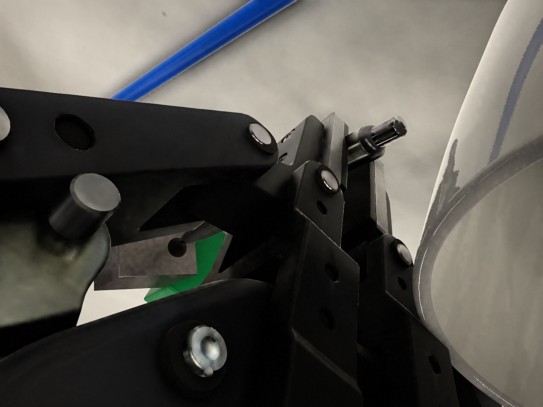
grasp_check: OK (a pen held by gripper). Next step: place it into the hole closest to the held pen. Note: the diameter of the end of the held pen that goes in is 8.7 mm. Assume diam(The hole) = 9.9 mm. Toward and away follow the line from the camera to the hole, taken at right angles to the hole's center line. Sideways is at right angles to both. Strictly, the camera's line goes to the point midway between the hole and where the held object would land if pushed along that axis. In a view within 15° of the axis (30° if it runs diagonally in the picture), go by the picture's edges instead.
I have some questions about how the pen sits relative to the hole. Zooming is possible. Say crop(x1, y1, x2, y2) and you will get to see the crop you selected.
crop(130, 200, 230, 300)
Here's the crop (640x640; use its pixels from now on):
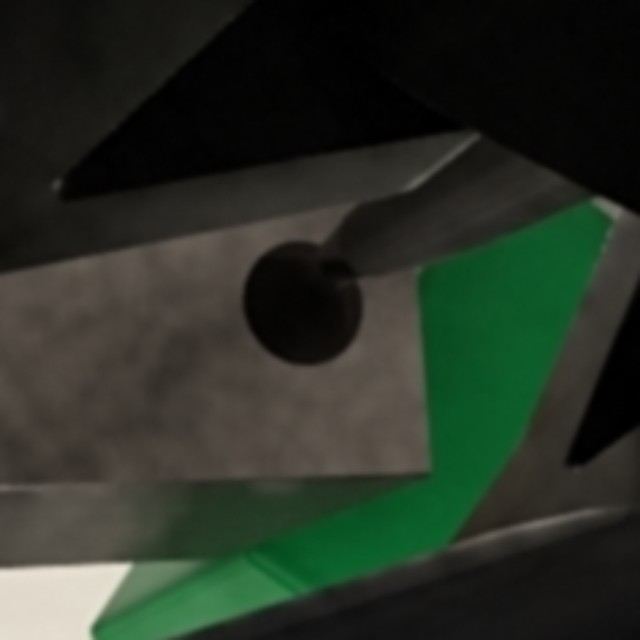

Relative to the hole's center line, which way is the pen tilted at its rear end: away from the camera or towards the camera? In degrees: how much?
towards, 1°

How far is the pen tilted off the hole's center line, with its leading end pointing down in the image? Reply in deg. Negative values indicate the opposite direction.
-1
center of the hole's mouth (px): (303, 303)
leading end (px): (334, 260)
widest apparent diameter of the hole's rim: 128 px
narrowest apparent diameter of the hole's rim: 117 px
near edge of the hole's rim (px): (251, 332)
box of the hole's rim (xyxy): [242, 240, 363, 366]
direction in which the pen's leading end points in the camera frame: [-0.56, 0.28, 0.78]
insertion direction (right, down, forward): [-0.56, 0.29, 0.77]
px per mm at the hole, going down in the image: 12.9
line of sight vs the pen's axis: 26°
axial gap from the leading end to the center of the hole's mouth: 6.8 mm
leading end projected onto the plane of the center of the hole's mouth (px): (299, 280)
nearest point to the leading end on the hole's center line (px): (339, 283)
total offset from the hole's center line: 1.8 mm
